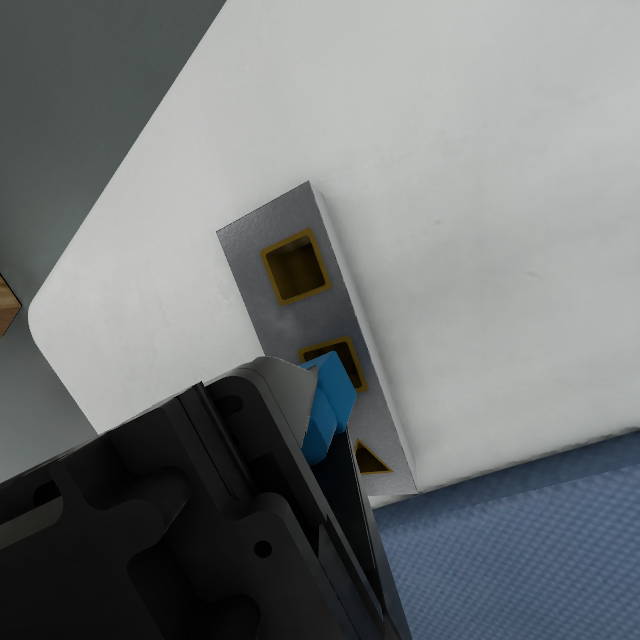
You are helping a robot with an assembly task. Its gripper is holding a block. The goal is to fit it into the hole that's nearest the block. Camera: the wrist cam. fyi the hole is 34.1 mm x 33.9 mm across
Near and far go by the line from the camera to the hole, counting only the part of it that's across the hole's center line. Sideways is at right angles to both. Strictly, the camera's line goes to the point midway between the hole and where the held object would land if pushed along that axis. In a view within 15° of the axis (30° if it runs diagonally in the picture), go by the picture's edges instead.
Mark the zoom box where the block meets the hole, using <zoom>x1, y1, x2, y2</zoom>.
<zoom>260, 310, 390, 440</zoom>
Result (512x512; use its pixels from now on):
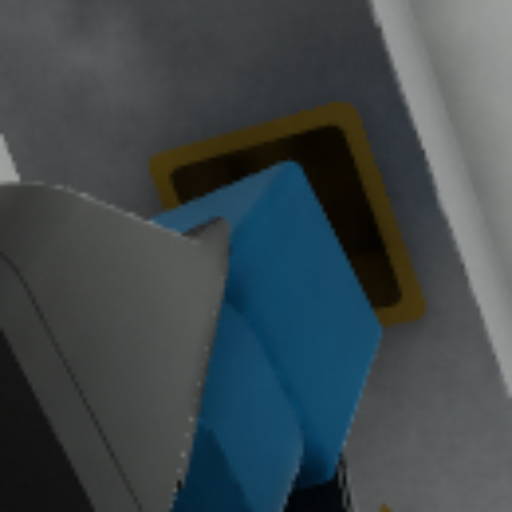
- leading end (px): (255, 279)
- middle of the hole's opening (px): (283, 235)
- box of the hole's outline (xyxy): [167, 121, 405, 339]
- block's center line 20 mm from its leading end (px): (218, 337)
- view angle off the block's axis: 29°
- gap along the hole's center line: 14.0 mm
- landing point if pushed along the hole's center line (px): (276, 245)
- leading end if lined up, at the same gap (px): (262, 268)
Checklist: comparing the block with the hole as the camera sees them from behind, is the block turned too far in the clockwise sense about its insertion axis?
No
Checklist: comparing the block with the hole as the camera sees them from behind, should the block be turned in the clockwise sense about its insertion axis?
Yes
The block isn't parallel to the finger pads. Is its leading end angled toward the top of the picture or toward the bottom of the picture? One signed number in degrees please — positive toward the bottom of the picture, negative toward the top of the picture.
0
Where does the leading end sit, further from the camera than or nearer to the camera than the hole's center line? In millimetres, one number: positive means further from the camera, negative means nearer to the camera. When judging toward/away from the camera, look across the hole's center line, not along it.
2.5
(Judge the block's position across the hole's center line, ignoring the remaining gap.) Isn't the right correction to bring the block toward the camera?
Yes
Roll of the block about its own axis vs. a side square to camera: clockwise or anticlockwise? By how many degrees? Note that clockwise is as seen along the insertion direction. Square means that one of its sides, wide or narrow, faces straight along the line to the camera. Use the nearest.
clockwise, 32°
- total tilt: 1°
